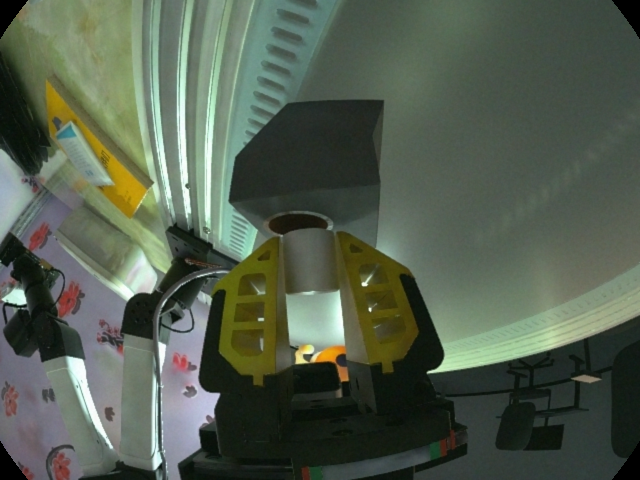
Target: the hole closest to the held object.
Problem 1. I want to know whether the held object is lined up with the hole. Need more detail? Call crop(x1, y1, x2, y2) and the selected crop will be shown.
crop(250, 190, 390, 330)
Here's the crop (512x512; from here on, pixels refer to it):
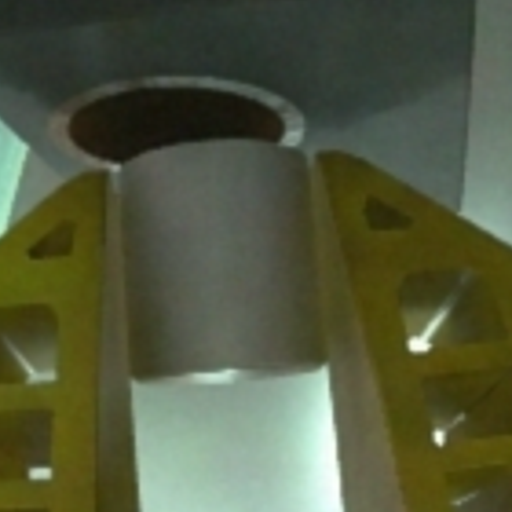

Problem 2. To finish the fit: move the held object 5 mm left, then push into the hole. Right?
Not yet. Swing the held object's back end 4° left and 5° toward the camera, pivoting on its leading end. Then make that move, and guide it straight in.
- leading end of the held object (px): [213, 169]
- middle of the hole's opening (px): [176, 133]
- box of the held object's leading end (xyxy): [117, 140, 308, 193]
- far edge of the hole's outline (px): [178, 171]
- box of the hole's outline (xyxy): [66, 85, 286, 171]
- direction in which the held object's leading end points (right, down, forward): [-0.09, -0.96, 0.25]
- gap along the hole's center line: 5 mm
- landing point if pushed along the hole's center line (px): [212, 133]
